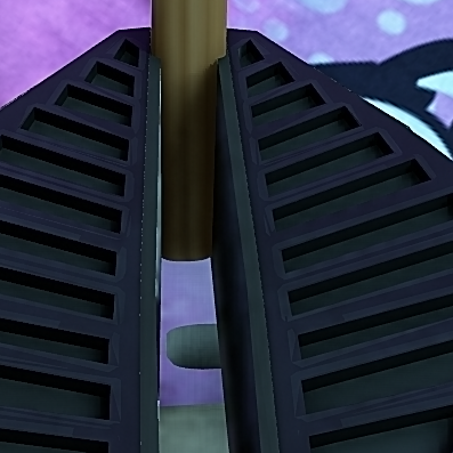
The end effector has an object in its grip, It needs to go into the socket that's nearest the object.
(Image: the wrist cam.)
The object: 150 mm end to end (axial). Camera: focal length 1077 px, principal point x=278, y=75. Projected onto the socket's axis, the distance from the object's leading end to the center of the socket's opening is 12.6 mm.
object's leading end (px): x=185, y=252
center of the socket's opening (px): x=210, y=345
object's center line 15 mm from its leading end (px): x=187, y=139
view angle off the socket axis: 51°
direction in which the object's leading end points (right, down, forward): [-0.05, 0.86, 0.51]
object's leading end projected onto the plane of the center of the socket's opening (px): x=185, y=343
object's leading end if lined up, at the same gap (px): x=212, y=254
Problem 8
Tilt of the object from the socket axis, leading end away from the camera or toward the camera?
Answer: away
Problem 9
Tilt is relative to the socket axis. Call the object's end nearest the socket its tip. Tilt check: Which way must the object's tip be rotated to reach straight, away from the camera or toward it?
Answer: The tip must be rotated 6° toward the camera.
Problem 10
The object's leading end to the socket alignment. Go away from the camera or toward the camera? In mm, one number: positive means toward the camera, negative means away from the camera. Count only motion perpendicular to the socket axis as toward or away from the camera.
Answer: 0.4
